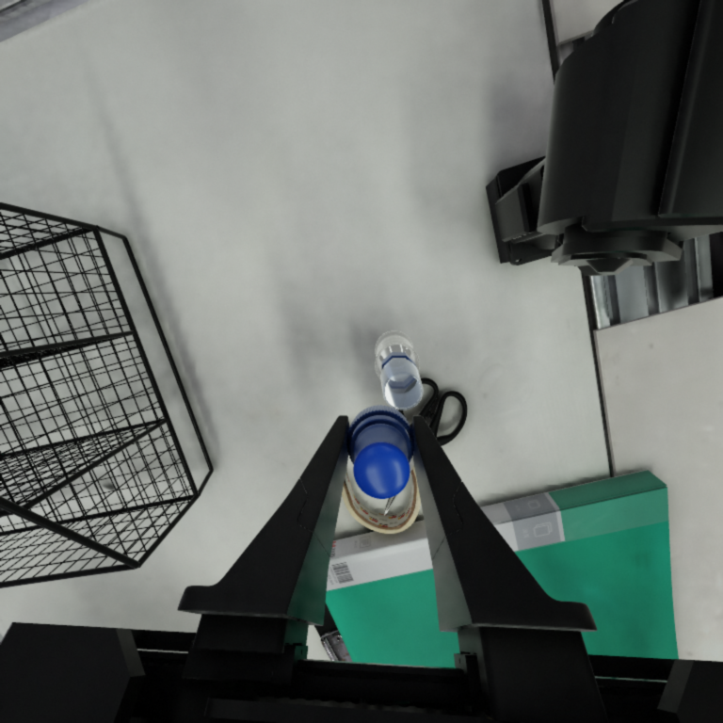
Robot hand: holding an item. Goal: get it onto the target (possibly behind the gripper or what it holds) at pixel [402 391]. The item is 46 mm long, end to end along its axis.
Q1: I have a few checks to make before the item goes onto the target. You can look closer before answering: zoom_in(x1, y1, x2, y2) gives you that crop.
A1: zoom_in(240, 360, 480, 600)
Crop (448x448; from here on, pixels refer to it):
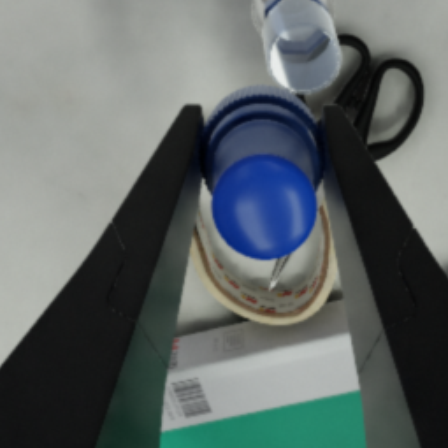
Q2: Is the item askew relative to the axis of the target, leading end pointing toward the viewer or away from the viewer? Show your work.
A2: If it were straight, the item would be seen about 26° from end-on
It's seen about 14° from end-on
Its rear end leans 26 - 14 = 12° toward the viewer, so its leading end points away from the viewer
So: Away
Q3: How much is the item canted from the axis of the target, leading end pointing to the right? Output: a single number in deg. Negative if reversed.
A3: -2
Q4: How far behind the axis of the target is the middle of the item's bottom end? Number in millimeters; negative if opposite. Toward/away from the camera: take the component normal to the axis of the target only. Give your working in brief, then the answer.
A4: Leading end at [261, 143], target at [304, 60]
Gap along the axis ≈ 24.9 mm
Pushed straight on, it lands at [261, 102]
Its miss has a component of 39.0 px away from the viewer
Scale that way ≈ 3.43 px/mm
Offset = 39.0 / 3.43 = 11.4 mm
So: 11.4
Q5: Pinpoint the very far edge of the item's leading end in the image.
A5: [267, 201]
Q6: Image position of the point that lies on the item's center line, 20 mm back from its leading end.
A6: [262, 166]
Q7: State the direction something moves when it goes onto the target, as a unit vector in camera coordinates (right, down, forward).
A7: [0.06, -0.22, 0.97]
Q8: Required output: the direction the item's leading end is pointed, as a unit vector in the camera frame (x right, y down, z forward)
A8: [0.05, -0.01, 1.00]
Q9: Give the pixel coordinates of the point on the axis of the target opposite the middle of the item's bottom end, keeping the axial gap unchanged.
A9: [311, 94]
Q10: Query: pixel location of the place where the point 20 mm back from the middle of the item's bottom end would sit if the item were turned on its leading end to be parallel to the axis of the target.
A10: [261, 186]
